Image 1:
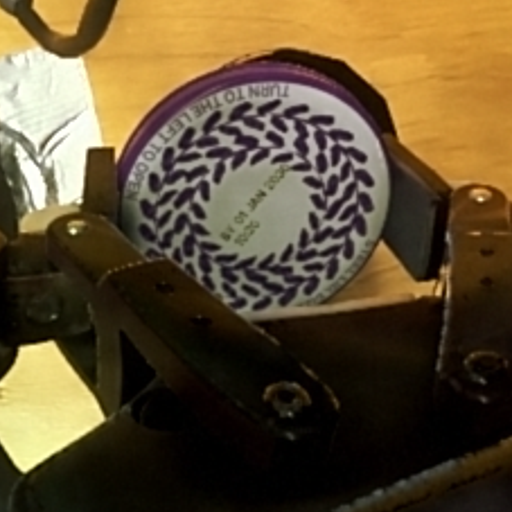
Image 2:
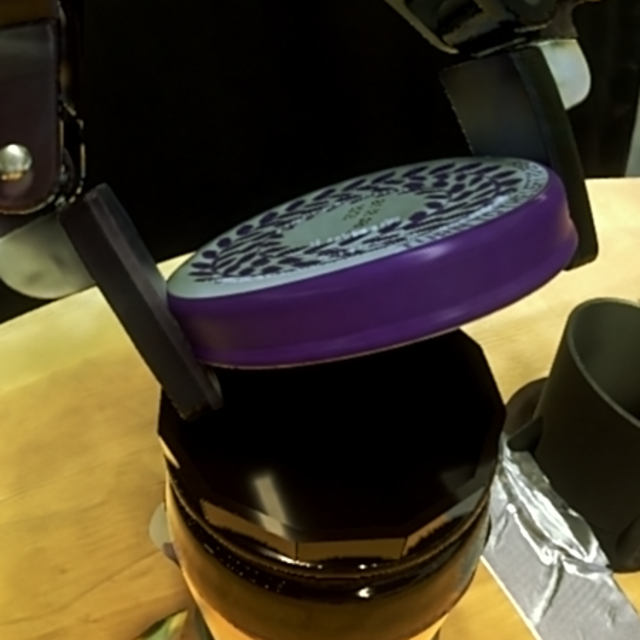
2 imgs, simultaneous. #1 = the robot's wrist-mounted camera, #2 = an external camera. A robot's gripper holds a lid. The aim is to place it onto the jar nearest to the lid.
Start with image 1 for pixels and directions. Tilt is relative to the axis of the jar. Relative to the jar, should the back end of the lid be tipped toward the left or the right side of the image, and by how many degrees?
Toward the left side, 10 degrees

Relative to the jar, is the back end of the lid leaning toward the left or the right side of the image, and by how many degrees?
Toward the right side, 10 degrees

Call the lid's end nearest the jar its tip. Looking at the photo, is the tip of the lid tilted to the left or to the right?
To the left.

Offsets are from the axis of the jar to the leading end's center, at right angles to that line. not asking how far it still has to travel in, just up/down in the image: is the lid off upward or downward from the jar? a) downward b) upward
a

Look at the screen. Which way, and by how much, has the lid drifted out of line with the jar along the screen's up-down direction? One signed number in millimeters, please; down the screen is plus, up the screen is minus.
+8 mm

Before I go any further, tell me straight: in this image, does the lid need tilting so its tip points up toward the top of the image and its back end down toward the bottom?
No

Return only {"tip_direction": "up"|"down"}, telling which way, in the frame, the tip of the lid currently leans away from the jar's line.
{"tip_direction": "up"}

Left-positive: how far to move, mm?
-11 mm
